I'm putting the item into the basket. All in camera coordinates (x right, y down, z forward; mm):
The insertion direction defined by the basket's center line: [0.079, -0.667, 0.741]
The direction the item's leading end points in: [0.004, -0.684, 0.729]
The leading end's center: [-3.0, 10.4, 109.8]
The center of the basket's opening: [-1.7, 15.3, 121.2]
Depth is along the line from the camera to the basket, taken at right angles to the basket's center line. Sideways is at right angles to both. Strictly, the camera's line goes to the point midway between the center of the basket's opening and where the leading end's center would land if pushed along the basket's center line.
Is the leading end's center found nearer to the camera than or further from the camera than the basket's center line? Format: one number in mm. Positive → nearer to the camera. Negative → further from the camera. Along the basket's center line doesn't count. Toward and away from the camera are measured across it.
+11

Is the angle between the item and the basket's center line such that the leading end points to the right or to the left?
left

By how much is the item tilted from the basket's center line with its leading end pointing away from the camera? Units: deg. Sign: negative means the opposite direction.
-1

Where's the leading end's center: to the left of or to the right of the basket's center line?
left
